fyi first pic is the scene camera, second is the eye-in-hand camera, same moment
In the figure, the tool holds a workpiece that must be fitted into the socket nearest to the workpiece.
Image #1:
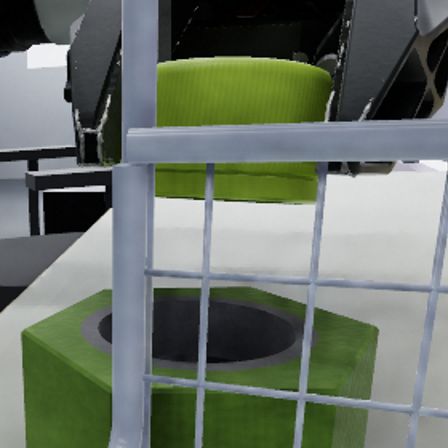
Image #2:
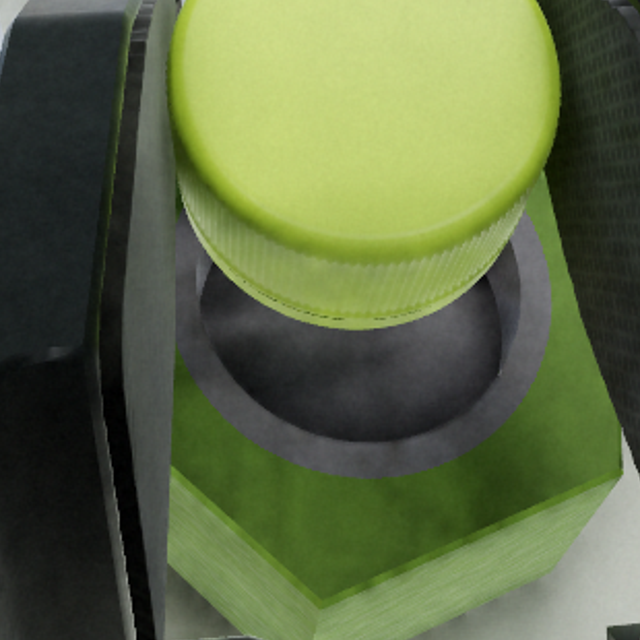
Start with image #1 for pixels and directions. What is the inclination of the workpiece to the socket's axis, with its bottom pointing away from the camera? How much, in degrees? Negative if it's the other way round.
-9

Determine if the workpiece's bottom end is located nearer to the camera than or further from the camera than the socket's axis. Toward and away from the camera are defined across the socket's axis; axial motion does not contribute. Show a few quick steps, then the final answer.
Image #1: bottom at (214, 199), socket at (194, 327)
Image #2: bottom at (350, 151), socket at (358, 273)
Let g be the gap along the axis, d the offset away from image #1's camera, and s the offset to the right in image #1
s ≈ 2.3 mm
In image #1 it looks 19.8 mm out along the axis: 0.95 g + 0.32 d = 19.8
In image #2 it looks 9.5 mm out along the axis: 0.44 g - 0.82 d - 0.37 s = 9.5
Solving: g = 21.3 mm, d = -1.2 mm
Answer: nearer

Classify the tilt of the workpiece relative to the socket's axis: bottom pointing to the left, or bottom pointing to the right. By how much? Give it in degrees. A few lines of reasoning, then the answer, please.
Bottom at (214, 199)
10 mm back along its center line: (221, 132)
If it were straight, that would be at (217, 132)
The difference has a component of 4.5 px to the right
At about 7.0 px/mm, that's 4.5 / 7.0 = 0.6 mm
Its back end leans asin(0.6 / 10) = 3° that way, so its bottom points to the left
Answer: left, 3°
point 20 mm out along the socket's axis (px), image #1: (198, 207)
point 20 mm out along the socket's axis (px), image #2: (378, 166)
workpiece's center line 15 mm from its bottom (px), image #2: (361, 76)
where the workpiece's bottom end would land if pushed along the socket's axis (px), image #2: (333, 266)
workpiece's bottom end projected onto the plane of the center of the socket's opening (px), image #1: (208, 330)

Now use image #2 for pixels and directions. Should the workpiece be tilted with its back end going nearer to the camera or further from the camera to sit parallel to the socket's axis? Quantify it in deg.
further, 10°

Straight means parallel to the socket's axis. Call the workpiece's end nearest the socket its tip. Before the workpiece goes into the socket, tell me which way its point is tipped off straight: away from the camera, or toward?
Away
